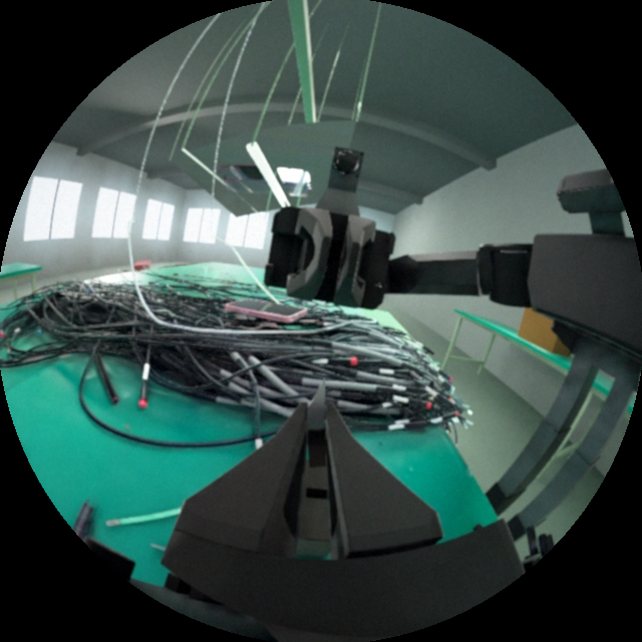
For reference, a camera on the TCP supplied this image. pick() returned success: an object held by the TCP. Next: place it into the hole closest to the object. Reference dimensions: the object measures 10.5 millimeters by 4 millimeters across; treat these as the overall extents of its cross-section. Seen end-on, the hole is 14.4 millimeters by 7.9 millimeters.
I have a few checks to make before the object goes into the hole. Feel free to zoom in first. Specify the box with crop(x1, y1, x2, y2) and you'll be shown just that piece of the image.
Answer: crop(260, 430, 370, 540)
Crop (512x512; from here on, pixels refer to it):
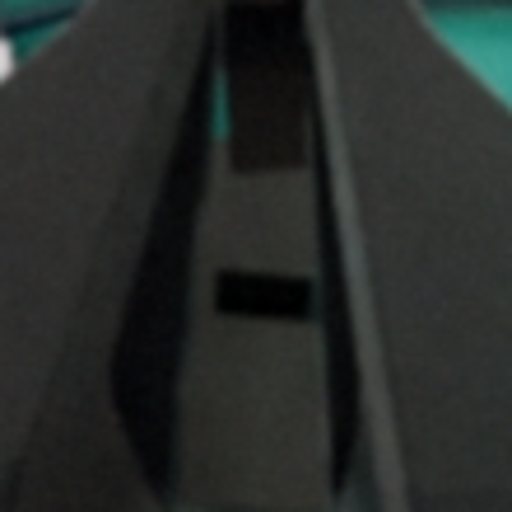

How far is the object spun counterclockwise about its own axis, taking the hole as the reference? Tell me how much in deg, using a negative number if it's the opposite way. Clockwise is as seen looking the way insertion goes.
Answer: 7

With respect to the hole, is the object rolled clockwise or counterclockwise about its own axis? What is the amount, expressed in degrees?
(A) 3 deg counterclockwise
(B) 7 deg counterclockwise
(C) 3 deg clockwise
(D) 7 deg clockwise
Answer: B

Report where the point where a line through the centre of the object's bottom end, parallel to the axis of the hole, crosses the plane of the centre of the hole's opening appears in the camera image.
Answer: (240, 255)

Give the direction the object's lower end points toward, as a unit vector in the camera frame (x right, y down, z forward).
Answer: [0.00, 0.95, 0.32]

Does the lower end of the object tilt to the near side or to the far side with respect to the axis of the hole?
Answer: far side

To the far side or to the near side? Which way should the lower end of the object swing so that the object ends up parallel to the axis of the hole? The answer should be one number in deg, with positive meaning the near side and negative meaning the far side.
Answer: 6

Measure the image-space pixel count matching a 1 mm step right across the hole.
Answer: 7.4

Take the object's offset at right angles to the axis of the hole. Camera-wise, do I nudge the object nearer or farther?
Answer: nearer

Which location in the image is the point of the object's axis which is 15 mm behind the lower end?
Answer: (268, 95)

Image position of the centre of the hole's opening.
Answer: (267, 295)

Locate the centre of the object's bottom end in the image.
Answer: (270, 164)

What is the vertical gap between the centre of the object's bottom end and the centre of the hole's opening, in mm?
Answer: 22.9

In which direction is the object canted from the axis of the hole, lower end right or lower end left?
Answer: right

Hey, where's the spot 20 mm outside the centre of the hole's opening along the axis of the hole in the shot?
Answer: (296, 220)
